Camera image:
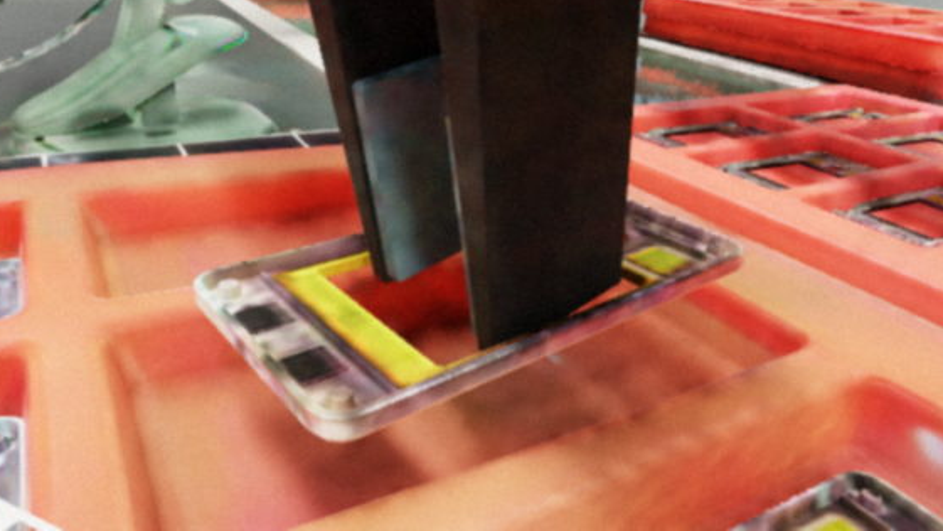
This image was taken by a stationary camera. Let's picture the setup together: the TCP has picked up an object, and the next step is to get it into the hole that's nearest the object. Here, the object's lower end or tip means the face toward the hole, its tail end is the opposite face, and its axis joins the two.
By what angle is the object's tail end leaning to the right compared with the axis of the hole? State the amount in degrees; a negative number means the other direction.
0
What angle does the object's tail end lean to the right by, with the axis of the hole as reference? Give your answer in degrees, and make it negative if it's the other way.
0
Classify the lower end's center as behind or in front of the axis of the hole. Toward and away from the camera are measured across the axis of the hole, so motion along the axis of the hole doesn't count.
in front
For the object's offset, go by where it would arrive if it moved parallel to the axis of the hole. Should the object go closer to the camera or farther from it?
Farther
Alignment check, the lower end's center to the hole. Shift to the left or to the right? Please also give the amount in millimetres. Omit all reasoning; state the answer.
left, 4.1 mm
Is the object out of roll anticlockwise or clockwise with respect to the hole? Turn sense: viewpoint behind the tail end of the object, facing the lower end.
anticlockwise
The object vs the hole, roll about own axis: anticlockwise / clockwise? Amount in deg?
anticlockwise, 9°
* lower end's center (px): (494, 283)
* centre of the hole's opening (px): (469, 337)
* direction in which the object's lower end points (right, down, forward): [-0.06, 0.92, 0.39]
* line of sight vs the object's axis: 63°
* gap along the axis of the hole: 14.7 mm
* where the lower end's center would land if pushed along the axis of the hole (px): (489, 350)
